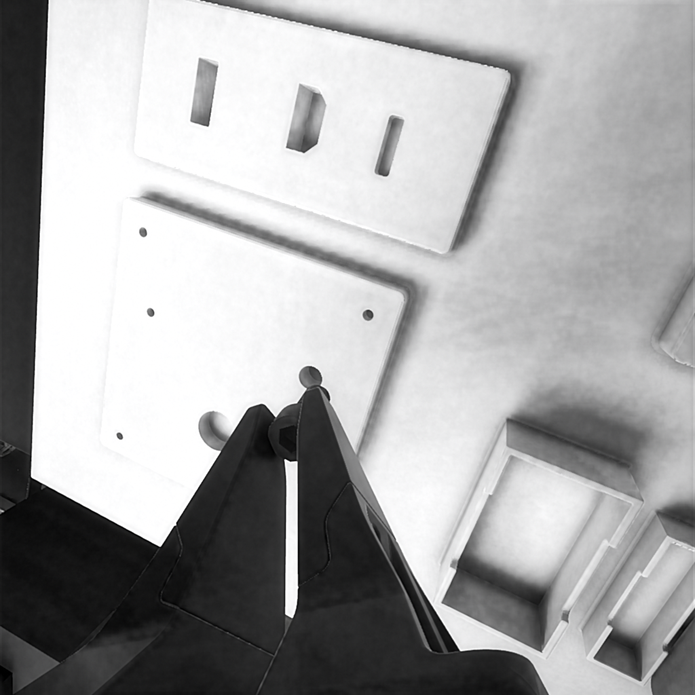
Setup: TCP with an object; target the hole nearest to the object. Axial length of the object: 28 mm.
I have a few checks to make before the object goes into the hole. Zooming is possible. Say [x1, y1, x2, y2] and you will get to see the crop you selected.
[240, 330, 410, 500]
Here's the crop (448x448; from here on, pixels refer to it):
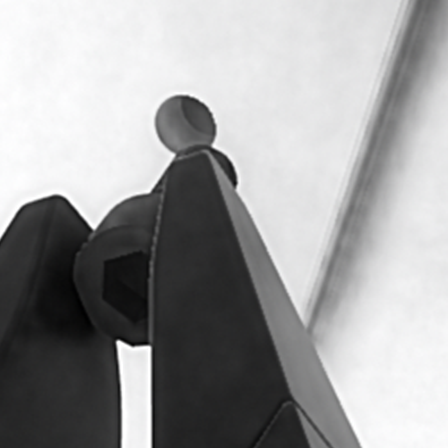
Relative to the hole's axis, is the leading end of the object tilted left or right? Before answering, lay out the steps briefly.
Leading end at (203, 176)
20 mm back along its center line: (159, 249)
If it were straight, that would be at (127, 247)
The difference has a component of 31.2 px right
At about 9.31 px/mm, that's 31.2 / 9.31 = 3.4 mm
Its back end leans asin(3.4 / 20) = 10° that way, so its leading end points left
=> Left
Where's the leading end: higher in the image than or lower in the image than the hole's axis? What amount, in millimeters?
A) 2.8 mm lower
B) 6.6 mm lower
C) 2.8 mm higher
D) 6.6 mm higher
C
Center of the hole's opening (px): (185, 126)
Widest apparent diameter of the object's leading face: 72 px
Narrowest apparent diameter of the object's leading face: 65 px
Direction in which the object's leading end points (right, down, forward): [0.15, -0.26, 0.95]
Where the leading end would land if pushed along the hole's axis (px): (267, 116)
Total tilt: 10 degrees
